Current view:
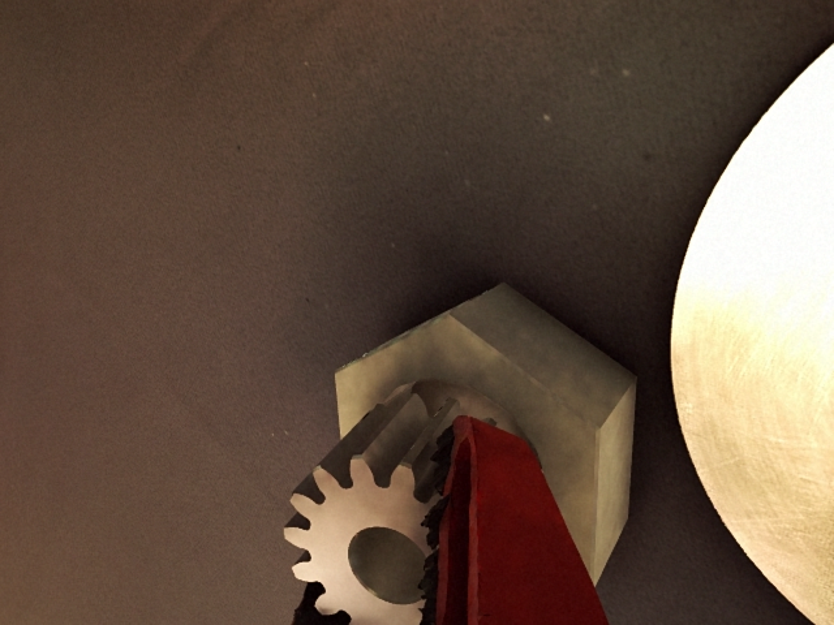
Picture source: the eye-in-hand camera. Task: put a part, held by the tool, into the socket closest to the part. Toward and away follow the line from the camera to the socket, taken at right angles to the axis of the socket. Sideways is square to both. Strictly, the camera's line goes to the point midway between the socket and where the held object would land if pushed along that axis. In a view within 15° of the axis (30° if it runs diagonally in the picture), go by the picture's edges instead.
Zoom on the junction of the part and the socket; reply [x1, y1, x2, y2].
[250, 235, 640, 625]
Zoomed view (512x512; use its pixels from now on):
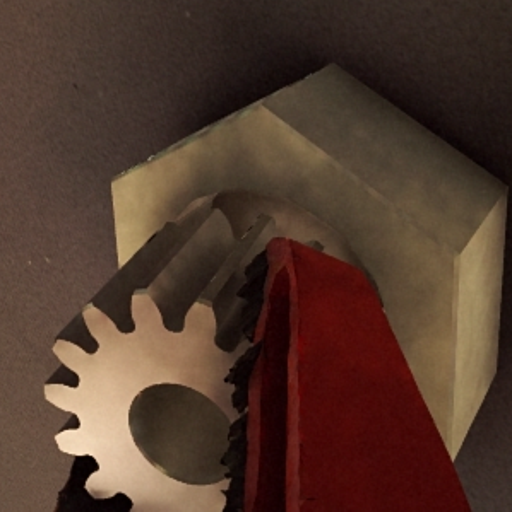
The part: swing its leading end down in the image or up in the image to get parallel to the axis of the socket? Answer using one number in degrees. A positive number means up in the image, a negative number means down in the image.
-9
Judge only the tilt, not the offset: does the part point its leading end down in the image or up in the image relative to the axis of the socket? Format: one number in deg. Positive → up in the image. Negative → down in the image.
9
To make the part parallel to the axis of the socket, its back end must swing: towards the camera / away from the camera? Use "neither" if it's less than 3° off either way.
Away
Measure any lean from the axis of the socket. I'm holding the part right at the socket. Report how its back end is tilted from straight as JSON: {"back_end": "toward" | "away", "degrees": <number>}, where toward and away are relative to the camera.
{"back_end": "toward", "degrees": 7}
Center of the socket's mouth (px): (265, 312)
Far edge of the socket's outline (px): (201, 376)
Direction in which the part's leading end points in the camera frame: [0.36, -0.30, 0.88]
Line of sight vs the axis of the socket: 43°
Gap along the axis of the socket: 6 mm
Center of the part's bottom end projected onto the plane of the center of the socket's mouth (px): (263, 312)
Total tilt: 11°
